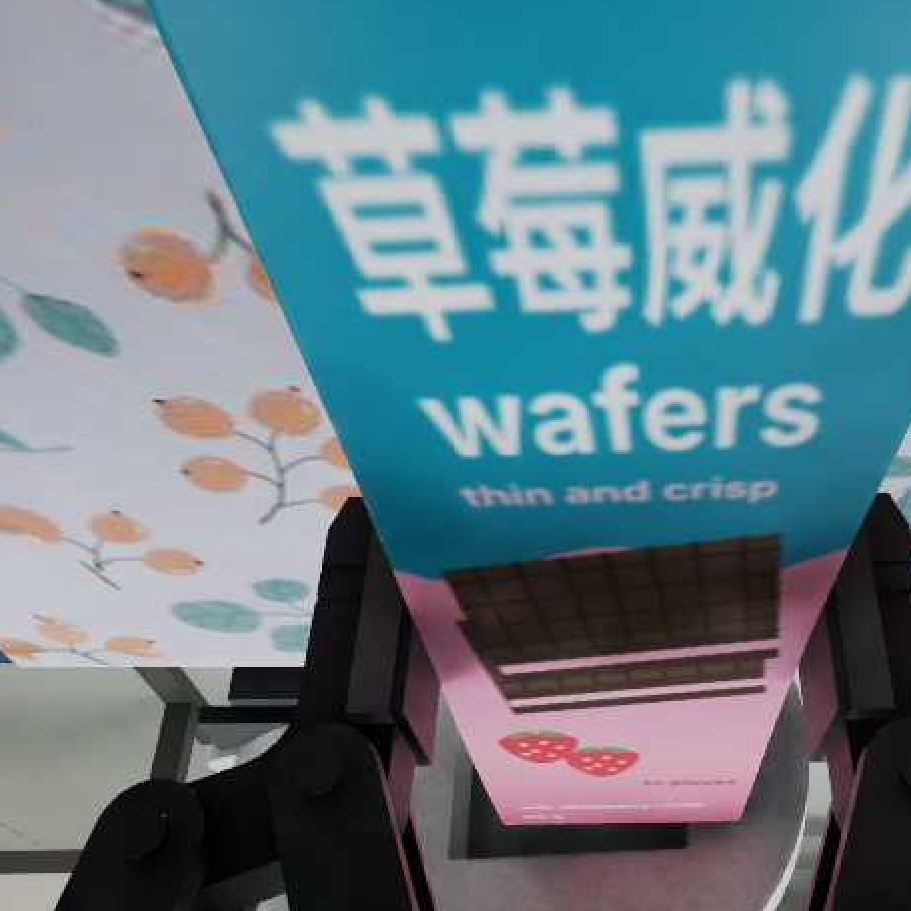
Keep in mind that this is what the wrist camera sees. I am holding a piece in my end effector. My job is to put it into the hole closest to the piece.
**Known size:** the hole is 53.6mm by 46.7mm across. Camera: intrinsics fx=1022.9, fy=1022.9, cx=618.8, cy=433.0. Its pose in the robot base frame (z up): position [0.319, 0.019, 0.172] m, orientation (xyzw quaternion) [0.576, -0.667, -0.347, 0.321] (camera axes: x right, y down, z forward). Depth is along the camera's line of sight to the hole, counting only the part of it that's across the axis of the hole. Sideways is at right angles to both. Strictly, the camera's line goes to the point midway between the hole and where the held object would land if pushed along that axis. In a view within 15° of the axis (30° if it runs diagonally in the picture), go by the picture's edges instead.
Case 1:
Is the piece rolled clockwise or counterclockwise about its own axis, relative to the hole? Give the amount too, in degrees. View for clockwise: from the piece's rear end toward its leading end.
0.5° clockwise
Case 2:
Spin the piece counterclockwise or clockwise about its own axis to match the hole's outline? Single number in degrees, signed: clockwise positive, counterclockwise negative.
-0.5
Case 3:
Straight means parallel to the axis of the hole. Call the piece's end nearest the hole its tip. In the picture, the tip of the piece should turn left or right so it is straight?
right
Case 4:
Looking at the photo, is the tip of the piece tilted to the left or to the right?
To the left.
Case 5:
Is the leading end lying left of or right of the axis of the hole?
Right
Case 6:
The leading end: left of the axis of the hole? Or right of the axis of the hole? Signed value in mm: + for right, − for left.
13.3
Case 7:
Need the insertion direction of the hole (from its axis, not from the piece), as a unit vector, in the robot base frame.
[-1.00, 0.00, 0.00]
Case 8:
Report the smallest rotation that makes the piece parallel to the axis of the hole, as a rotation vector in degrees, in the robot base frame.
[0, 1, 7]
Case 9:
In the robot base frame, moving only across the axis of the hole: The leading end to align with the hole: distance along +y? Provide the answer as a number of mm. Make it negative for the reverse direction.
13.0
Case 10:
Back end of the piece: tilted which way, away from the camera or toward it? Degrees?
Toward the camera, 4.0°
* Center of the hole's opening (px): [568, 747]
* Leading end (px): [621, 721]
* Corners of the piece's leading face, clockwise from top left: [513, 630], [728, 628], [741, 823], [503, 826]
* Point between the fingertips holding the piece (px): [618, 506]
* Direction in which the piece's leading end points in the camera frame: [0.00, 0.54, 0.84]
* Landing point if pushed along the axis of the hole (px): [624, 728]
